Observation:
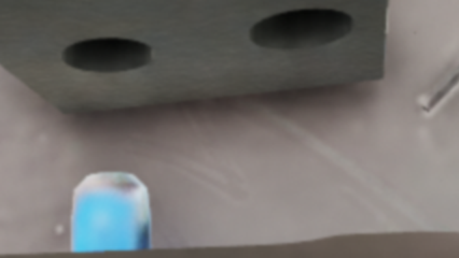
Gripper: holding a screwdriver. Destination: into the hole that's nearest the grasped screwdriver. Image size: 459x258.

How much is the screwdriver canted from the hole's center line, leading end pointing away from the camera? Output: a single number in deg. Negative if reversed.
-1
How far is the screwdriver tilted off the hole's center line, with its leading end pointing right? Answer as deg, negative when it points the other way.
0
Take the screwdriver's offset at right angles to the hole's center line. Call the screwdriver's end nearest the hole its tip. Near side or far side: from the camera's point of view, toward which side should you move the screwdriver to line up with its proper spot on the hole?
Far side
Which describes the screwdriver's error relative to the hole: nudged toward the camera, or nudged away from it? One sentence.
It's nudged toward the camera.
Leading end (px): (110, 174)
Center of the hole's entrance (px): (107, 56)
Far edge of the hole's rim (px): (108, 72)
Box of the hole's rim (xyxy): [60, 37, 155, 72]
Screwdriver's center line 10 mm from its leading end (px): (111, 227)
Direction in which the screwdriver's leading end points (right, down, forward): [0.00, -0.99, 0.16]
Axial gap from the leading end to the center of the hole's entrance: 24 mm
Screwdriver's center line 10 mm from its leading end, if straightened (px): (111, 227)
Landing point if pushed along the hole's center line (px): (109, 52)
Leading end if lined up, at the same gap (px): (109, 176)
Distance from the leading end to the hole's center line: 2 mm
